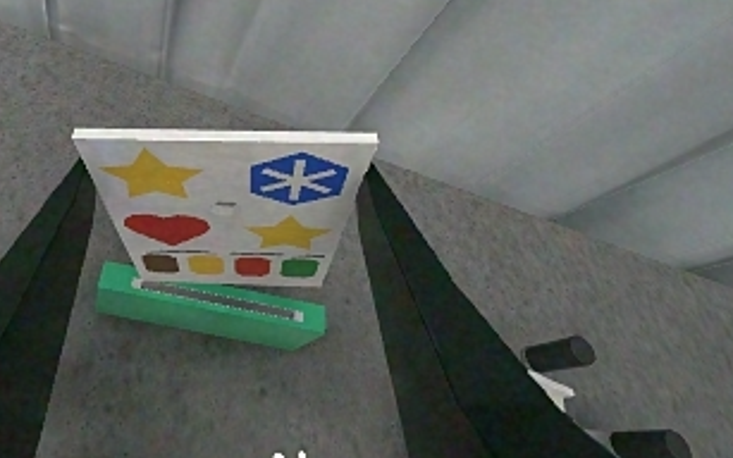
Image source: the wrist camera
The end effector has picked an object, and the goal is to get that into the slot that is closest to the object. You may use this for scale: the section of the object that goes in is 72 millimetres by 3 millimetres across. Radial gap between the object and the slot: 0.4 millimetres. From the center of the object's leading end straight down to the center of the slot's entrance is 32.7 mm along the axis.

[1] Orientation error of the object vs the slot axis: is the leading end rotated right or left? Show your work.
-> Leading end at [230, 280]
50 mm back along its center line: [227, 229]
If it were straight, that would be at [267, 236]
The difference has a component of 38.1 px left
At about 3.0 px/mm, that's 38.1 / 3.0 = 12.7 mm
Its tail end leans asin(12.7 / 50) = 15° that way, so its leading end points right
=> Right
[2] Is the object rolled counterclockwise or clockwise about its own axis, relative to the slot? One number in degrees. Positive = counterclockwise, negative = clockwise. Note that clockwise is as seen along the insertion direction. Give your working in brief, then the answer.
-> Across its leading end, its midline runs from [143, 277] to [319, 283]
Matched to the slot, that would run from [144, 269] to [320, 291]
So it's rolled about 5° counterclockwise
=> +5
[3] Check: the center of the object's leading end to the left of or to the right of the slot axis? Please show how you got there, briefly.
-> Leading end at [230, 280], slot at [219, 299]
Gap along the axis ≈ 32.7 mm
Pushed straight in, it lands at [213, 300]
Its miss has a component of 5.7 px left
Scale that way ≈ 2.13 px/mm
Offset = 5.7 / 2.13 = 2.7 mm
=> Left
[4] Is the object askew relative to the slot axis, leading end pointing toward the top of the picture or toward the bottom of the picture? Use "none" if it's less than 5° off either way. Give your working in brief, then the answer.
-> Leading end at [230, 280]
50 mm back along its center line: [227, 229]
If it were straight, that would be at [267, 236]
The difference has a component of 5.8 px toward the top of the picture
At about 3.06 px/mm, that's 5.8 / 3.06 = 1.9 mm
Its tail end leans asin(1.9 / 50) = 2° that way, so its leading end points toward the bottom of the picture
=> none
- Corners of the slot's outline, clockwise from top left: [142, 279], [294, 311], [294, 319], [140, 288]
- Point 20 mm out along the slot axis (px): [229, 288]
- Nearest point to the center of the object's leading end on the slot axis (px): [236, 279]
